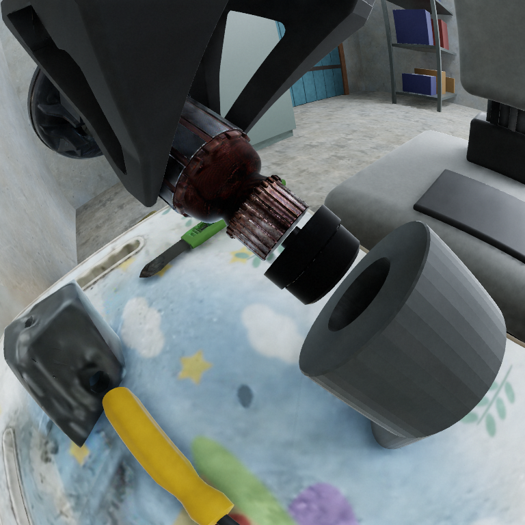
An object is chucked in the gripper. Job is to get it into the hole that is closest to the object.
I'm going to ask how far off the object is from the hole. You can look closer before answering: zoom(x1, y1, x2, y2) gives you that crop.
zoom(160, 140, 460, 440)
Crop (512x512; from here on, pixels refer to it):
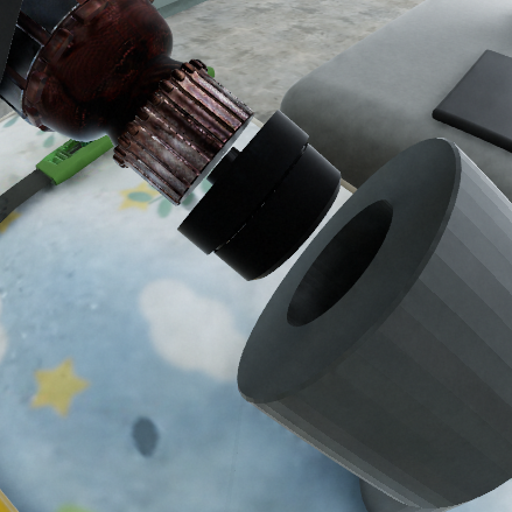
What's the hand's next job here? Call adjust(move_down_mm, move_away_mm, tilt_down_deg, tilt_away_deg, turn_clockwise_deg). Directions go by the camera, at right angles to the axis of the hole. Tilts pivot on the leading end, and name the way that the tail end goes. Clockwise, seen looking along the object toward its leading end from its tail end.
adjust(-0.3, -0.1, 2, 1, 0)
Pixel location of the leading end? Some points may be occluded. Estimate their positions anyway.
(297, 229)
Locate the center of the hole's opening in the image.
(338, 261)
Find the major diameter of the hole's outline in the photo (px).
159 px
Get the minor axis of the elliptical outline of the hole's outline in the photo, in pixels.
46 px
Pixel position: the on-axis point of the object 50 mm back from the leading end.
(95, 62)
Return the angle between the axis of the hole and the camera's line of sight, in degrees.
73 deg
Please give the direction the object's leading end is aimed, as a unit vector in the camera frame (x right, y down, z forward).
[0.76, 0.65, -0.05]
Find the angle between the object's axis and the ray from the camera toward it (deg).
79 deg
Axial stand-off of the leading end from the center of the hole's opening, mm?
10.1 mm
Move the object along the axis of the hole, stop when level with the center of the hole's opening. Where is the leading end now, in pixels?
(337, 262)
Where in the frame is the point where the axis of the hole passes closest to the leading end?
(298, 228)
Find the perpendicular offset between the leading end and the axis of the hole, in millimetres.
0.3 mm
